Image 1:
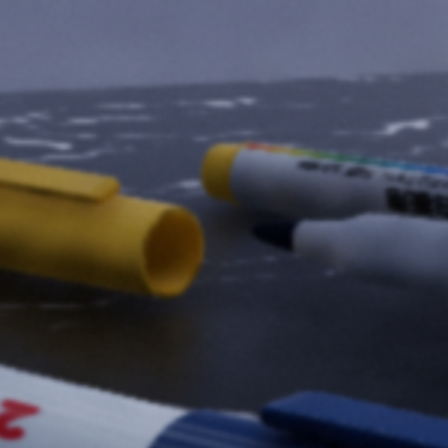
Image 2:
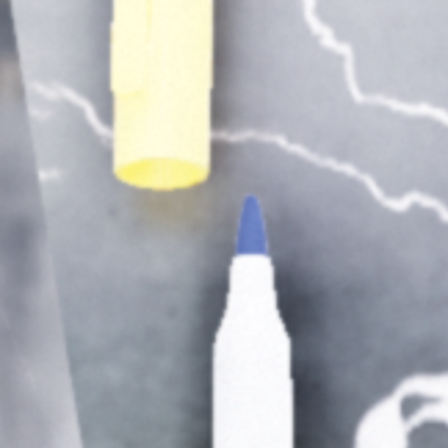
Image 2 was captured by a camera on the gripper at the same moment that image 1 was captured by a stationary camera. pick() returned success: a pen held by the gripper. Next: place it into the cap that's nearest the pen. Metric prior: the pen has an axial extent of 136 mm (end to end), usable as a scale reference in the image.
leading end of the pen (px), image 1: (252, 230)
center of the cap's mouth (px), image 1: (173, 253)
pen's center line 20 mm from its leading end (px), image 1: (391, 251)
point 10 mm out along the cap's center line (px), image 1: (241, 265)
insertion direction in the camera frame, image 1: [-0.86, -0.14, 0.48]
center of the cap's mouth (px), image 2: (161, 174)
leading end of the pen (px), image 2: (251, 194)
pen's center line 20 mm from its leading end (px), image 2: (252, 373)
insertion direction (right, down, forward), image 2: [0.02, -0.97, 0.22]
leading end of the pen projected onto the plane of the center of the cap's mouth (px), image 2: (251, 167)
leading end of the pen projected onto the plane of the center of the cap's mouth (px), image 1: (231, 226)

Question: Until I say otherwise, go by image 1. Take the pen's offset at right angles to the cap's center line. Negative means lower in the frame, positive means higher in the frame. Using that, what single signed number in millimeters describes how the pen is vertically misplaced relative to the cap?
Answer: +4 mm

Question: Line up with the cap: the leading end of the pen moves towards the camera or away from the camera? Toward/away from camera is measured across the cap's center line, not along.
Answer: towards

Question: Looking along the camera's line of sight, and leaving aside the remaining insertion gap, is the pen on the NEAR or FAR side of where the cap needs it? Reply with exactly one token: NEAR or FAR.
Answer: FAR
